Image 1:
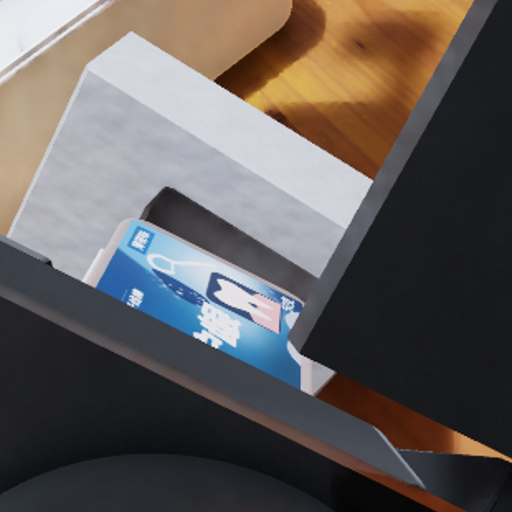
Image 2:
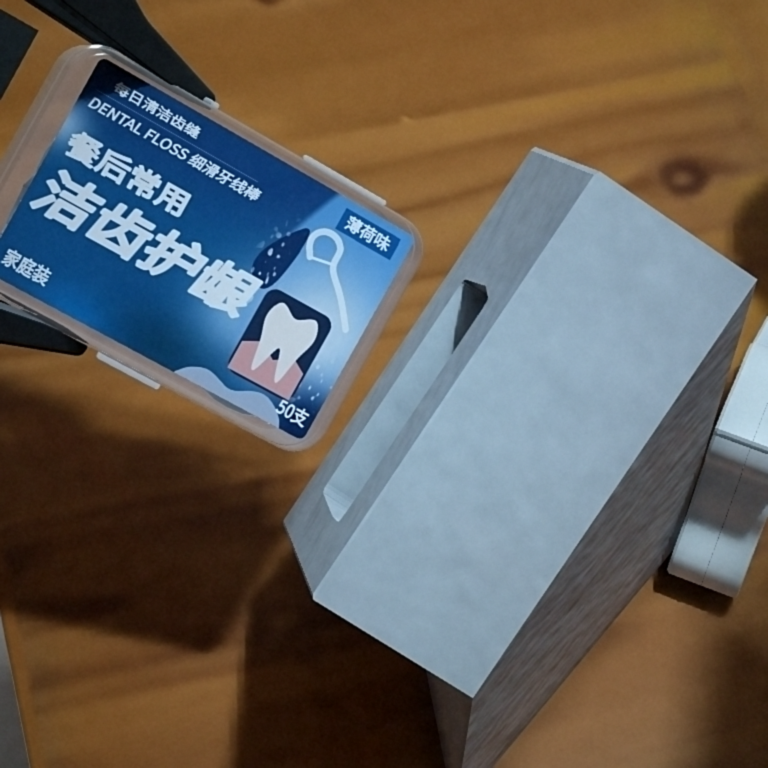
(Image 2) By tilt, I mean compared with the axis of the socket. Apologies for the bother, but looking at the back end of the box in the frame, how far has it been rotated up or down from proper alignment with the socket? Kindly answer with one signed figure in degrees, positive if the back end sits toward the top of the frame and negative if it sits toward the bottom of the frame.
-4°

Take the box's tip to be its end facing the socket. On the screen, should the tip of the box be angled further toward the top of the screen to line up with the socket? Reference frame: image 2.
No

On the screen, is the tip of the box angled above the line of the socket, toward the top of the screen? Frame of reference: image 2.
Yes

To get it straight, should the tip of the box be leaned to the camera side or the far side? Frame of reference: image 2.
Lean it 6° to the camera side.

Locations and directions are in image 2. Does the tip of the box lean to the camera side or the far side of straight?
It leans to the far side, by 6°.

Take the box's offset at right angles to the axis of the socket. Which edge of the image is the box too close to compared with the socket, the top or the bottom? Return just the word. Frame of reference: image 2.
top
